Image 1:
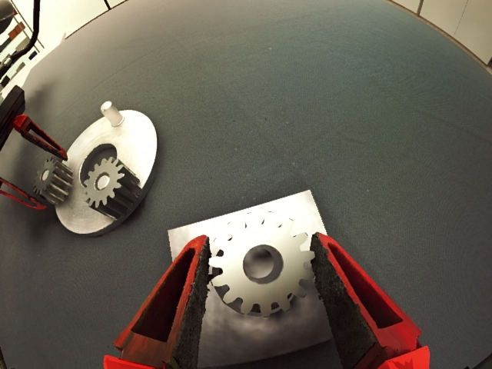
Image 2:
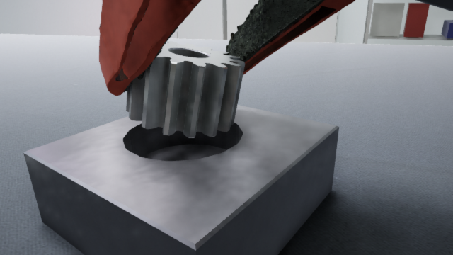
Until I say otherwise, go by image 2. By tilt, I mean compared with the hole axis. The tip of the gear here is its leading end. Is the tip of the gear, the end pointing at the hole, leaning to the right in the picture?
No

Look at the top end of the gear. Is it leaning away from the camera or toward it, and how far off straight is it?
Toward the camera, 2 degrees

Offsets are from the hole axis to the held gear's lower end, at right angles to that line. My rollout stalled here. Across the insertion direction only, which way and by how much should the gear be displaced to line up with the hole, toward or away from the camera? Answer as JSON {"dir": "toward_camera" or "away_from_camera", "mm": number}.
{"dir": "toward_camera", "mm": 5}

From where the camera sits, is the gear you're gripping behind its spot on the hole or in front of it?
Behind
